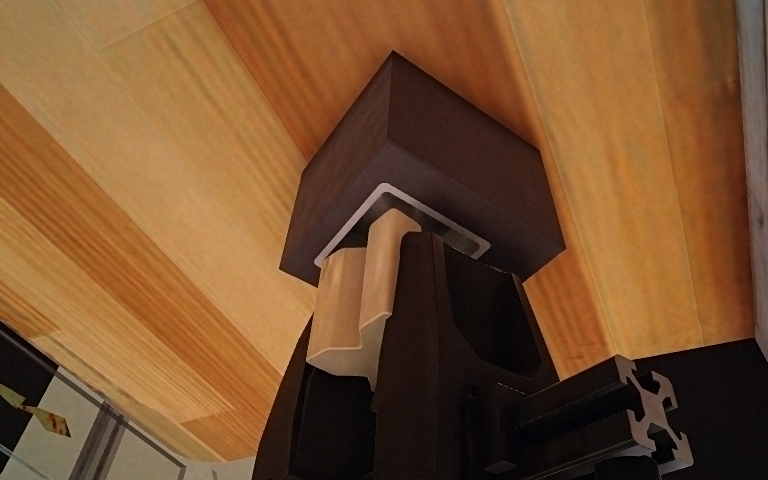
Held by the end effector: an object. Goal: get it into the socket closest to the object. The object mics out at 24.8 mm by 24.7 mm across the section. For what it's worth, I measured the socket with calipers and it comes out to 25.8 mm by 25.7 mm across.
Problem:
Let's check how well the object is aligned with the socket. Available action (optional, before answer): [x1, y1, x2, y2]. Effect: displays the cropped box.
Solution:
[250, 140, 510, 400]
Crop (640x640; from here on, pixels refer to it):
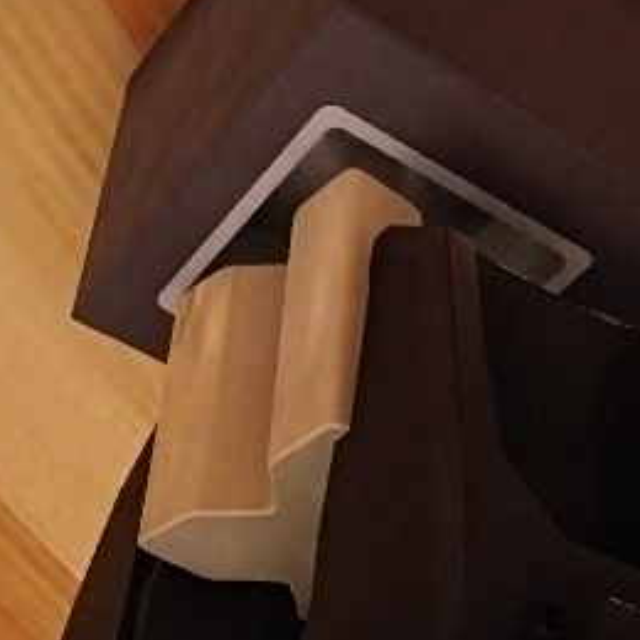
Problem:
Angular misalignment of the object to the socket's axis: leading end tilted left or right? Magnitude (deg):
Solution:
Right, 1°
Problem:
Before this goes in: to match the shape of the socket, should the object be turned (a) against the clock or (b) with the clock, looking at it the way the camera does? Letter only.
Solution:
a
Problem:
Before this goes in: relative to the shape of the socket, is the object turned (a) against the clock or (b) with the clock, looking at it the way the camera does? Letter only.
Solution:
b
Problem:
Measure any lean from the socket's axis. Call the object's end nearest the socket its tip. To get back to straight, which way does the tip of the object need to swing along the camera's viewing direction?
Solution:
Away from the camera
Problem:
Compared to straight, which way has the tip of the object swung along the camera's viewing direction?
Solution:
Toward the camera
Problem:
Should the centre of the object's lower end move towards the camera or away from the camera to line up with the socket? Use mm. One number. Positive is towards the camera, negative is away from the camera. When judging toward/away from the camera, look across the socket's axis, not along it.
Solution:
0
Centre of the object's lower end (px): [365, 300]
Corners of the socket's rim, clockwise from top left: [332, 122], [573, 261], [399, 414], [173, 301]
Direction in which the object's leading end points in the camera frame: [0.06, -0.75, 0.66]
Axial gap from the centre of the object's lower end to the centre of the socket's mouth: 3 mm
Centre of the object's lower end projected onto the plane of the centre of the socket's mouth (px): [366, 278]
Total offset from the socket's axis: 0 mm
